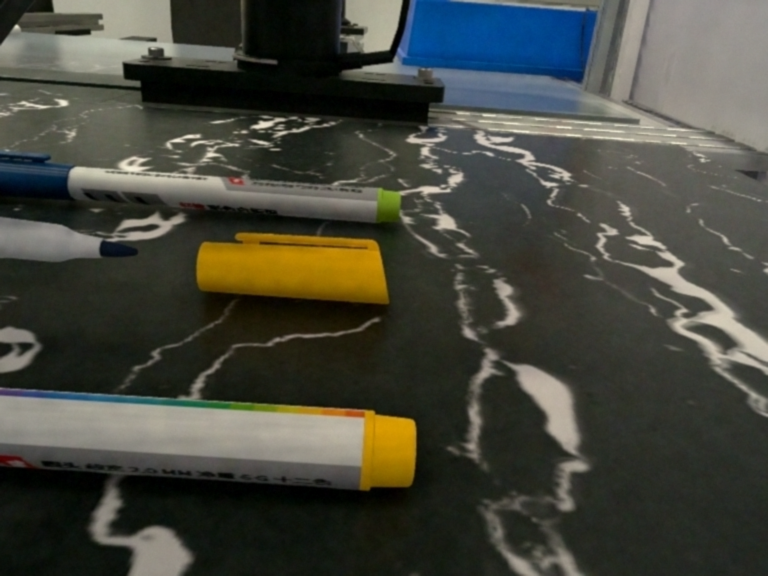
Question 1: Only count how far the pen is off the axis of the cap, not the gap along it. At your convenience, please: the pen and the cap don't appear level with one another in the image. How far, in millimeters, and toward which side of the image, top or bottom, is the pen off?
Toward the top, 2.2 mm
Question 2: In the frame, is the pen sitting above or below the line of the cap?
Above
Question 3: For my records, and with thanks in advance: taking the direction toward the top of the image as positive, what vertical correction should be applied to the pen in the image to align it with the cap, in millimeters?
-2.2 mm
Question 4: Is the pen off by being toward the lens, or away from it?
Toward the lens, 5.9 mm.
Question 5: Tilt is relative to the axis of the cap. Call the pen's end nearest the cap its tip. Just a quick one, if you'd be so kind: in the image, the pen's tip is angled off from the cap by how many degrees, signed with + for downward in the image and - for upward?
+3°
